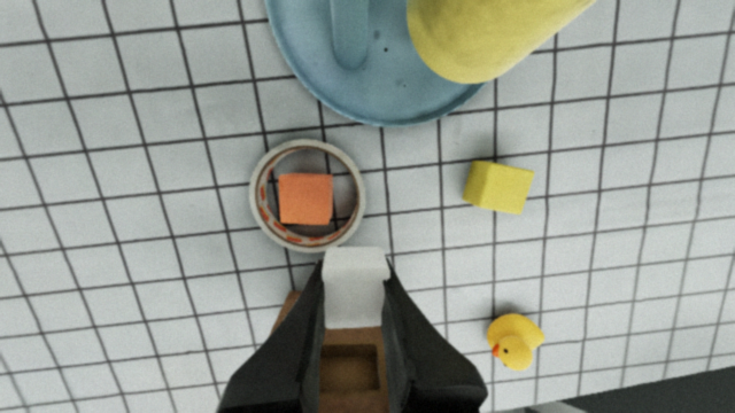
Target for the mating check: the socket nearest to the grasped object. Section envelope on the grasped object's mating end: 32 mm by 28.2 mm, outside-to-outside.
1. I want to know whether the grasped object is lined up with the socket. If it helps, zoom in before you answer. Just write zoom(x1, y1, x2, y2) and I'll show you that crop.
zoom(220, 163, 470, 413)
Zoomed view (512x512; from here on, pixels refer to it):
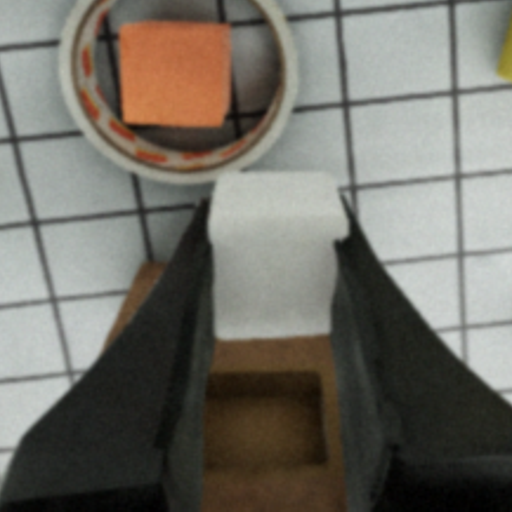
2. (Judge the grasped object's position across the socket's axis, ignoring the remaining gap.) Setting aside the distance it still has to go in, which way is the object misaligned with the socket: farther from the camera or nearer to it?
Nearer
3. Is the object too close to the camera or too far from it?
Too close
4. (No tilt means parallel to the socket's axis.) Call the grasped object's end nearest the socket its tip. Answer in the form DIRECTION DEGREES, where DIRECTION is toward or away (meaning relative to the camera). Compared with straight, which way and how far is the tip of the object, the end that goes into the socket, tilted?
away 3.5
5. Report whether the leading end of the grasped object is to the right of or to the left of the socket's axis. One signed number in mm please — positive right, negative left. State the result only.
4.4
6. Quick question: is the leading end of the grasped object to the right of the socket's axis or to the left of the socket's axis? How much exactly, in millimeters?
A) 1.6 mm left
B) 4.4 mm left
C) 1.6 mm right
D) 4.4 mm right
D
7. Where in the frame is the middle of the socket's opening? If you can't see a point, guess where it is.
(261, 414)
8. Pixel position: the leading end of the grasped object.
(277, 302)
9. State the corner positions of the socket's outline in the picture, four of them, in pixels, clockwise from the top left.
(204, 372), (320, 369), (332, 466), (187, 472)
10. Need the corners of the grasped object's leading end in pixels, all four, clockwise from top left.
(223, 272), (329, 268), (343, 338), (213, 344)
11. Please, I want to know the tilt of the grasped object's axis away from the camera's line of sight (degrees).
51.1°
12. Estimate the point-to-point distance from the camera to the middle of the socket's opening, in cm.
17.8 cm
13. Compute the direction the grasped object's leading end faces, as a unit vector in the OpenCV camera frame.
[-0.01, 0.96, 0.28]
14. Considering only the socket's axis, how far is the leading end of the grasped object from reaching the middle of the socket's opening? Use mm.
41.2 mm
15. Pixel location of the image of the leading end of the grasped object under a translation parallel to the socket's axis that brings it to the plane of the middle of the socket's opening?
(277, 430)
